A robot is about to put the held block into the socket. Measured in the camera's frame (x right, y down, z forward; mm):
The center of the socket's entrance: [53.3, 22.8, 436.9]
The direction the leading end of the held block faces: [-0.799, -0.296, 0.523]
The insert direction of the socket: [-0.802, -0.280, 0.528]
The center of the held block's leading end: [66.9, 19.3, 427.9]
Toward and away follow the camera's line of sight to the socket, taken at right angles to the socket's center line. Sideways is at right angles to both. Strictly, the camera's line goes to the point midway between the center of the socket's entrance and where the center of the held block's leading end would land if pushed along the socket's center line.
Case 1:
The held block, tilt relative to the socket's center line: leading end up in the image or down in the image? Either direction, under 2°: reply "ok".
ok
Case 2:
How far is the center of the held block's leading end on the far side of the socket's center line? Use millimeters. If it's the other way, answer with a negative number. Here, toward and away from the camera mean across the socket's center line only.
-1.5
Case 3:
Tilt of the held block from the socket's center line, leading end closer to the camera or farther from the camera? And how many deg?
0°
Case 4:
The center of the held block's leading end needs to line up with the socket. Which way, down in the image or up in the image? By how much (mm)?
down, 7.8 mm
